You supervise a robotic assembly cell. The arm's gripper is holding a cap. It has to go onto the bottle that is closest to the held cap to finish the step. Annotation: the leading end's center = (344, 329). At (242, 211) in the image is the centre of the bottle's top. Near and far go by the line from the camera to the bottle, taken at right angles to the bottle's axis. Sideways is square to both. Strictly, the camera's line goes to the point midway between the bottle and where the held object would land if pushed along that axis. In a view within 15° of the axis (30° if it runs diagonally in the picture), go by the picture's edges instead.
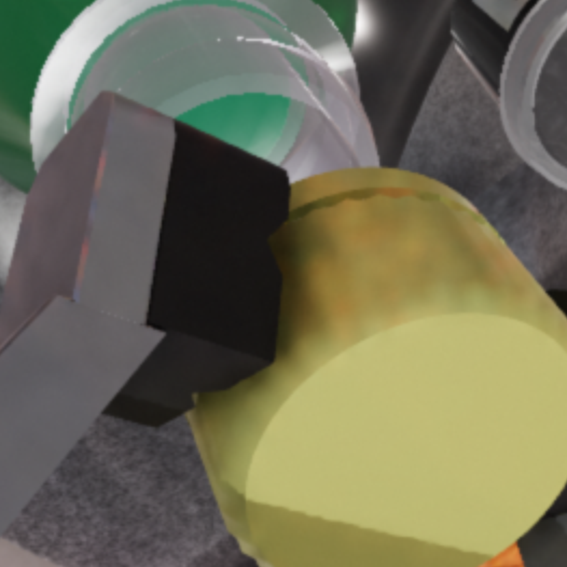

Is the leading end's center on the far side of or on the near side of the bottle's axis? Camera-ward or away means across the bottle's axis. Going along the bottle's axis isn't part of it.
far side
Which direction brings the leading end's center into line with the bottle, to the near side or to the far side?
near side
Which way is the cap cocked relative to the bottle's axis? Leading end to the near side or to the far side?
far side
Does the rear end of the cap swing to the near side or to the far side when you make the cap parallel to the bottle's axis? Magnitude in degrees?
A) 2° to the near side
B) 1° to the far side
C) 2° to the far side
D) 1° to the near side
C
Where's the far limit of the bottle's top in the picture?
(300, 316)
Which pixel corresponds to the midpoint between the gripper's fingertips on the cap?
(386, 241)
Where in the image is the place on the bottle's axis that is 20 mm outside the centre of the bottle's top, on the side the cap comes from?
(313, 350)
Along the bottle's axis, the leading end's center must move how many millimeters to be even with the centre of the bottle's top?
4.9 mm
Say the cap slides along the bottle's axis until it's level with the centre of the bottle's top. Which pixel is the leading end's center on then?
(327, 298)
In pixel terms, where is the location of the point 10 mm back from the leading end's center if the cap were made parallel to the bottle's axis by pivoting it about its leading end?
(384, 399)
